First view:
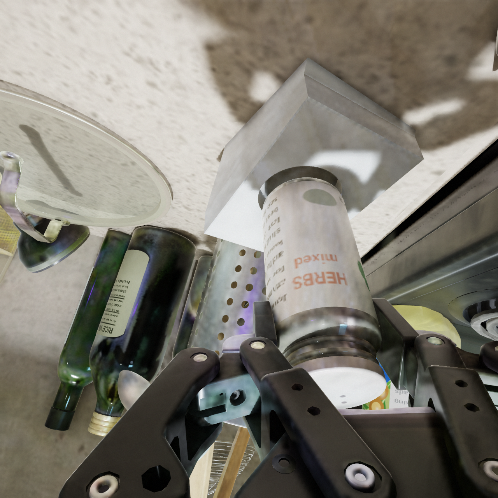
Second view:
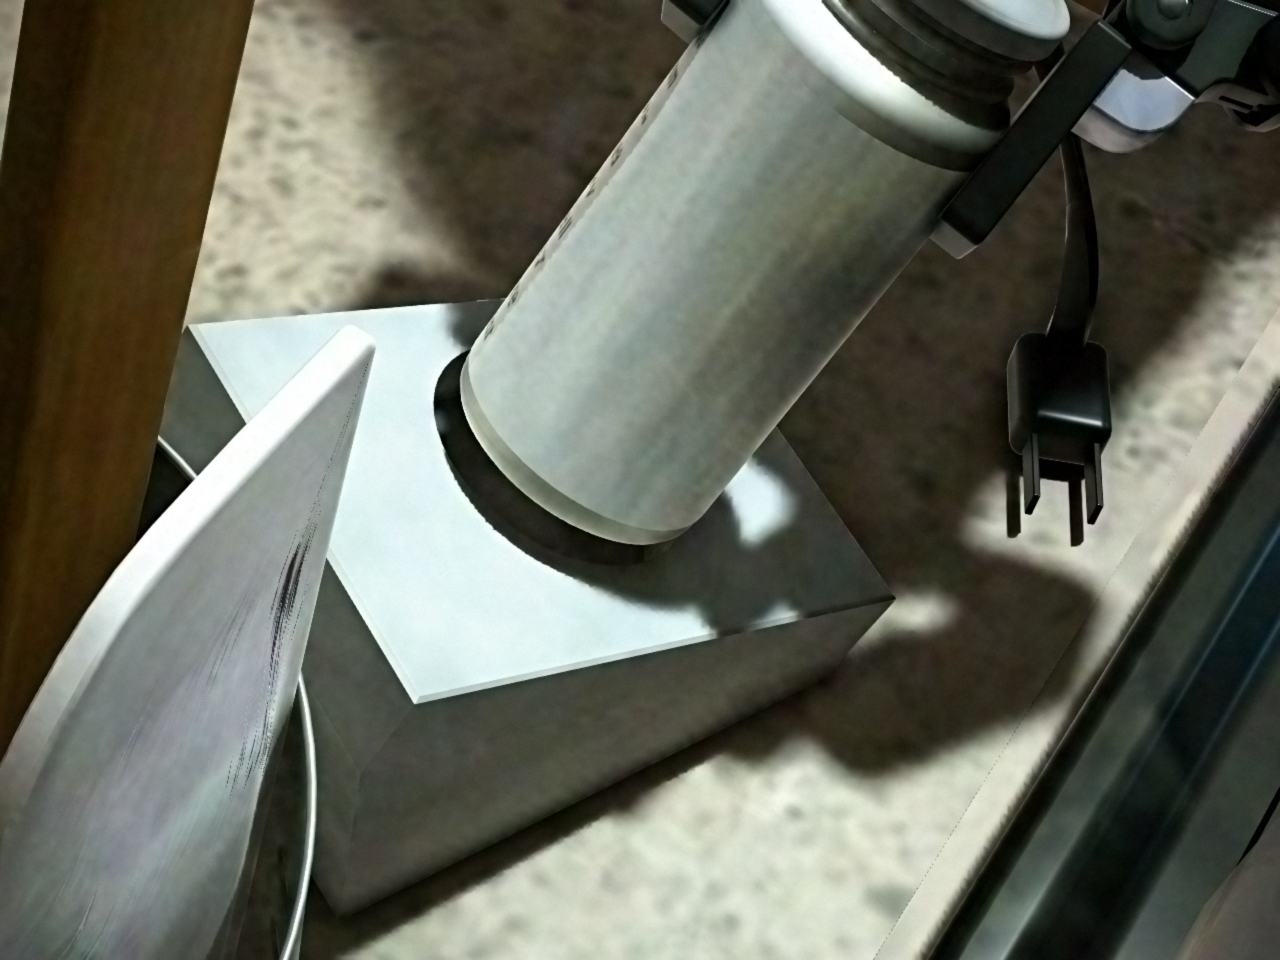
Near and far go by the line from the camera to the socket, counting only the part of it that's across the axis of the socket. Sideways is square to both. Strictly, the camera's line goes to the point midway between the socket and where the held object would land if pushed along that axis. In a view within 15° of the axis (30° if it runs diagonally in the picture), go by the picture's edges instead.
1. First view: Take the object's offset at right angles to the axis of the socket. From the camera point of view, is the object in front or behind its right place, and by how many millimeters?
Behind, 3.8 mm

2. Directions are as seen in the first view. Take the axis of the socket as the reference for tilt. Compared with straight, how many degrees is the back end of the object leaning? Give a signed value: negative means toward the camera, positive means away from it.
-7.0°

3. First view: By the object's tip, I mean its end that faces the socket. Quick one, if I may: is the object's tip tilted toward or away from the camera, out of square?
Away

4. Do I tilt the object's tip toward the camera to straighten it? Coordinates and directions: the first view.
Yes.
